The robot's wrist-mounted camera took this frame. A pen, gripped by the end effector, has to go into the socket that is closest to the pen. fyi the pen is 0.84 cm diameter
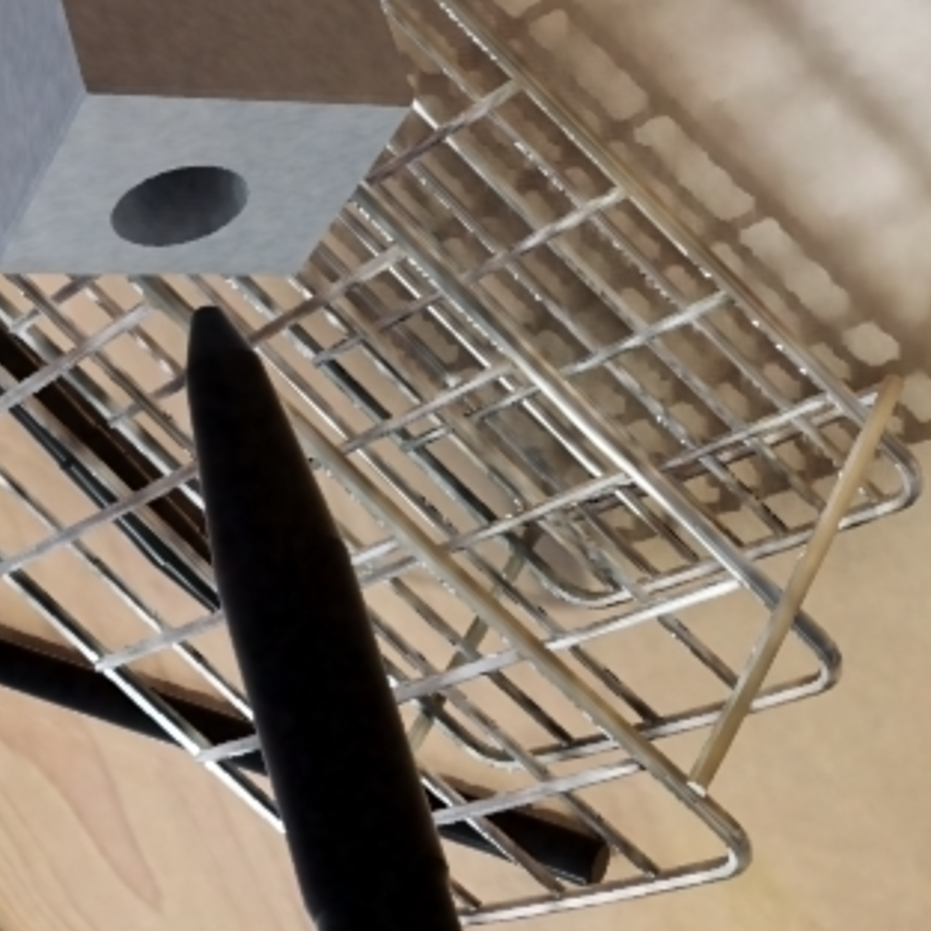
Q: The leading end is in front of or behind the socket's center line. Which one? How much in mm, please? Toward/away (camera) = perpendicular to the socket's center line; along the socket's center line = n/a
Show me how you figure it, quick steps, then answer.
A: Leading end at [205, 311], socket at [180, 207]
Gap along the axis ≈ 9.7 mm
Pushed straight in, it lands at [171, 190]
Its miss has a component of 18.4 px toward the viewer
Scale that way ≈ 7.9 px/mm
Offset = 18.4 / 7.9 = 2.3 mm
Answer: in front, 2.3 mm
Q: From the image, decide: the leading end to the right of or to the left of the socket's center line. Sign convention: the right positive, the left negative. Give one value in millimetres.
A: -0.3
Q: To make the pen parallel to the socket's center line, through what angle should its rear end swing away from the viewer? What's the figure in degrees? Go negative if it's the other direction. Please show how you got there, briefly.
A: If it were straight, the pen would be seen about 61° from end-on
It's seen about 56° from end-on
Its rear end leans 61 - 56 = 5° toward the viewer, so its leading end points away from the viewer
Answer: 5
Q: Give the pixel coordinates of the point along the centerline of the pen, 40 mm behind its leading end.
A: [369, 880]
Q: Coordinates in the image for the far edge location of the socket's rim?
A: [190, 242]
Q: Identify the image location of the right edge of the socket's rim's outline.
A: [248, 187]
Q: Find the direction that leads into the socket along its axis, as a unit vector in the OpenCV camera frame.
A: [-0.26, -0.83, 0.49]
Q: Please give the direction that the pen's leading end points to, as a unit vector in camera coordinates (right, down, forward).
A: [-0.26, -0.79, 0.56]
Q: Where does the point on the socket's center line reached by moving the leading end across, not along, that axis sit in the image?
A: [214, 326]
